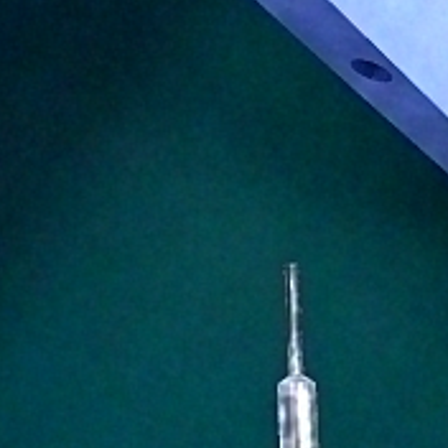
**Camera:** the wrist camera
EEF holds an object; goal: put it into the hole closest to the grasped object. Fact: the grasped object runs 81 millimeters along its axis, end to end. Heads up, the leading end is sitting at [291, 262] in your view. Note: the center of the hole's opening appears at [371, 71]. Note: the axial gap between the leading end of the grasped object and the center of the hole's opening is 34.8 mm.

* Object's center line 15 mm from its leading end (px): [295, 357]
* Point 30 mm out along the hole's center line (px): [302, 234]
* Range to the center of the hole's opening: 16.5 cm
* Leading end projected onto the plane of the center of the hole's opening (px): [372, 71]
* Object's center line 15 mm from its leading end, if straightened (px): [253, 350]
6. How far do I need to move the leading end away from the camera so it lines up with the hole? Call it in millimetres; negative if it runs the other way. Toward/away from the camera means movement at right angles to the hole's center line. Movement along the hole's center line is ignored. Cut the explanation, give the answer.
-0.1
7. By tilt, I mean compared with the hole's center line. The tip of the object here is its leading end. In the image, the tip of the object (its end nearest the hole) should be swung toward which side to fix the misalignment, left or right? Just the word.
right
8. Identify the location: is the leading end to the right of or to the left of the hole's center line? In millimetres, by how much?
0.2 mm right
